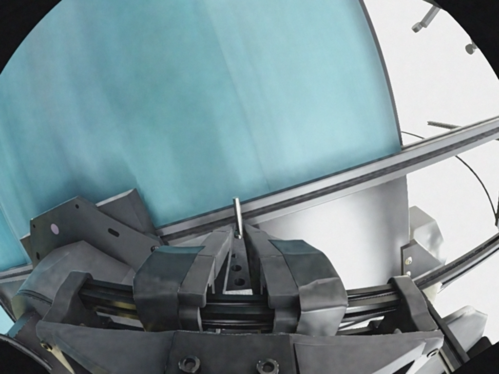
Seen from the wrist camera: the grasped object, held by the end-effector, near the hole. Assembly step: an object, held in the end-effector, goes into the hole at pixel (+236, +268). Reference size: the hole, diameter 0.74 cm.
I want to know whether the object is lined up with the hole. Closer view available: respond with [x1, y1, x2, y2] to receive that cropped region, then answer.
[180, 180, 290, 290]
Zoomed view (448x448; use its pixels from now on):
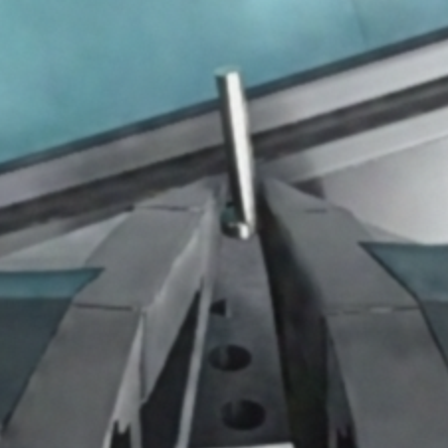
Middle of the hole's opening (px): [229, 357]
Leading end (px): [241, 229]
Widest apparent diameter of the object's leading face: 42 px
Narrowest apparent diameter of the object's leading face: 21 px
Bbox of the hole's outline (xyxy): [207, 344, 251, 371]
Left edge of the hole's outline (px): [207, 357]
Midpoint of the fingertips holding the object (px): [241, 194]
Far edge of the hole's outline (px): [229, 344]
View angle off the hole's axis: 52 deg
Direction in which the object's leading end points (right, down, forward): [0.10, 0.94, 0.33]
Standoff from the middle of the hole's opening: 21.6 mm
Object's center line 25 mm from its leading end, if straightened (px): [245, 87]
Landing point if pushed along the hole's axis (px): [239, 335]
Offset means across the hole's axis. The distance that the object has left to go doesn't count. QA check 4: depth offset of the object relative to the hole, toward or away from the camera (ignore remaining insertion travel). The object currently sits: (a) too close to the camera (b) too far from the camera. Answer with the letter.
b
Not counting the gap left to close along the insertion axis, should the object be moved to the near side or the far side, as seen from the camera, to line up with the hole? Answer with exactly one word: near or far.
near
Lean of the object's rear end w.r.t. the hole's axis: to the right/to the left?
Left
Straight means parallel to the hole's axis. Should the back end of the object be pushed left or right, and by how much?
Right, 8°
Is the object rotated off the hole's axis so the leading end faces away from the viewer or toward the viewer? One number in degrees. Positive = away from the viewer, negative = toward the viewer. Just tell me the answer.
1
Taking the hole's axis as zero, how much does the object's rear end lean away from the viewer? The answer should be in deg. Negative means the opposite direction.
-1
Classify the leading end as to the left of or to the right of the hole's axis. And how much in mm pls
Right, 1.6 mm
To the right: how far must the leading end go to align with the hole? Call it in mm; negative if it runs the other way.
-1.6
